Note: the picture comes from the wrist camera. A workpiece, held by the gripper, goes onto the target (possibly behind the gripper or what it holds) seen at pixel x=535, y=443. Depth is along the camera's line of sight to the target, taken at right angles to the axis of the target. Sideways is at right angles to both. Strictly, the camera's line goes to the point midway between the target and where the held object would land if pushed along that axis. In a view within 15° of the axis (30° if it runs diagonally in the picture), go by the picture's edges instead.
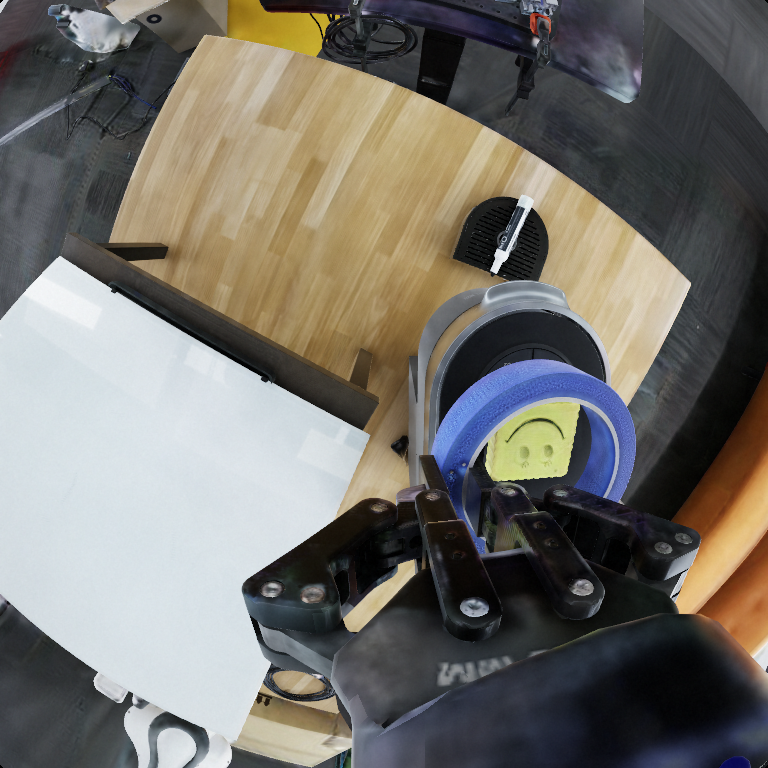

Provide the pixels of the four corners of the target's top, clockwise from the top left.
[497, 403], [581, 401], [566, 476], [489, 482]
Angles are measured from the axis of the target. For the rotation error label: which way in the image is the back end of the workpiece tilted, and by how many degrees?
Right, 3.9°
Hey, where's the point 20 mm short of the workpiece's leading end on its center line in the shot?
[543, 477]
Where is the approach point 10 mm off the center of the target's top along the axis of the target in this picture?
[541, 451]
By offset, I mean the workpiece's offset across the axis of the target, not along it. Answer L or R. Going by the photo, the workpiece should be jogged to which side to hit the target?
R
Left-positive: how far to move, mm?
-8 mm
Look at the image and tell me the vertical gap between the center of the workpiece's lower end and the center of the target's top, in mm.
22 mm
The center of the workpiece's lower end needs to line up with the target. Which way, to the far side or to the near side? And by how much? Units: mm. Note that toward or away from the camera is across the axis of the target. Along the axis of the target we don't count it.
Far side, 11 mm
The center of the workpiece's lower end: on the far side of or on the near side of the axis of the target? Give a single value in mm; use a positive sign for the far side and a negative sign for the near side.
-11
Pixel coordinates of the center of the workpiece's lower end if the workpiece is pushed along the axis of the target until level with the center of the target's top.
[515, 439]
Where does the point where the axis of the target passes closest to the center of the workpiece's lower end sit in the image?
[549, 462]
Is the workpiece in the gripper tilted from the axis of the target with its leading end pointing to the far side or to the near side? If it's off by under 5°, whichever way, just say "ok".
ok
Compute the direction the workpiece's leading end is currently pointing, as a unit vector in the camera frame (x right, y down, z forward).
[-0.02, -0.27, 0.96]
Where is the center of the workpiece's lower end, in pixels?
[528, 458]
